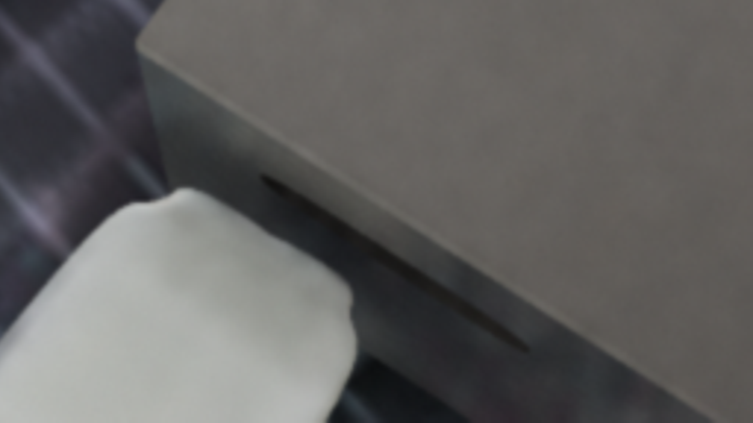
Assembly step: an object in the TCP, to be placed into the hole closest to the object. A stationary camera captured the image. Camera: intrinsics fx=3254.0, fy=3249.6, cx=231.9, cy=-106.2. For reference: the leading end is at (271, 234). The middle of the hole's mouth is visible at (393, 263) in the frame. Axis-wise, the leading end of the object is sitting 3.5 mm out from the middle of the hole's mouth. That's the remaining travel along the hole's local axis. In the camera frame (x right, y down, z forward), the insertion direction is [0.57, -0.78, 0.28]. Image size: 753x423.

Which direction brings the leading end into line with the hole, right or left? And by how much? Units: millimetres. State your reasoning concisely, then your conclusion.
Leading end at (271, 234), hole at (393, 263)
Gap along the axis ≈ 3.5 mm
Pushed straight in, it lands at (296, 199)
Its miss has a component of 116.1 px left
Scale that way ≈ 12.58 px/mm
Offset = 116.1 / 12.58 = 9.2 mm
=> 9.2 mm right
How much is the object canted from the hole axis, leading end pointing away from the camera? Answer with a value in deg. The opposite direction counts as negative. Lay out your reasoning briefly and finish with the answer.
If it were straight, the object would be seen about 78° from end-on
It's seen about 64° from end-on
Its rear end leans 78 - 64 = 14° toward the camera, so its leading end points away from the camera
=> 14
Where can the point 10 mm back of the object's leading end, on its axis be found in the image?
(203, 326)
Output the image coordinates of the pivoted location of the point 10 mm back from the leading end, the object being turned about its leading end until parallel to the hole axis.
(200, 336)
